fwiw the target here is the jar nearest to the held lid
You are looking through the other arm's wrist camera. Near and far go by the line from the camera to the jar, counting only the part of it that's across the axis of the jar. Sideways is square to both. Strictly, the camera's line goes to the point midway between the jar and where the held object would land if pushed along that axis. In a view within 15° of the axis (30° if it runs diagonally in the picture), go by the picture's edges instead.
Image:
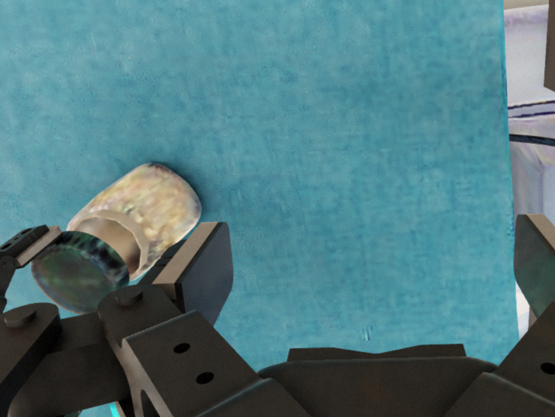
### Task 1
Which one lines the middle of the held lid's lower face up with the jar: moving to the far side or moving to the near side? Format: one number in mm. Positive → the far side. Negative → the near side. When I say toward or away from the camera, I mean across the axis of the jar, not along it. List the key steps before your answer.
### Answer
Leading end at [87, 268], jar at [102, 251]
Gap along the axis ≈ 24.0 mm
Pushed straight on, it lands at [104, 252]
Its miss has a component of 0.8 px to the near side
Scale that way ≈ 1.14 px/mm
Offset = 0.8 / 1.14 = 0.7 mm
Final answer: 0.7
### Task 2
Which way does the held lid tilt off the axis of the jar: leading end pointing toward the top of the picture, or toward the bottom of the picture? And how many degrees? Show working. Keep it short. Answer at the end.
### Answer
Leading end at [87, 268]
10 mm back along its center line: [77, 277]
If it were straight, that would be at [79, 275]
The difference has a component of 0.5 px toward the bottom of the picture
At about 1.46 px/mm, that's 0.5 / 1.46 = 0.3 mm
Its rear end leans asin(0.3 / 10) = 2° that way, so its leading end points toward the top of the picture
Final answer: up, 2°
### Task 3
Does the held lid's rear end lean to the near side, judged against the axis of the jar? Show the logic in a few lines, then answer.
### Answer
If it were straight, the held lid would be seen about 41° from end-on
It's seen about 55° from end-on
Its rear end leans 55 - 41 = 14° to the far side, so its leading end points to the near side
Final answer: no
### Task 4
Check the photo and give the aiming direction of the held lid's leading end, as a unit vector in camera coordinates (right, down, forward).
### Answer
[0.17, -0.45, 0.88]
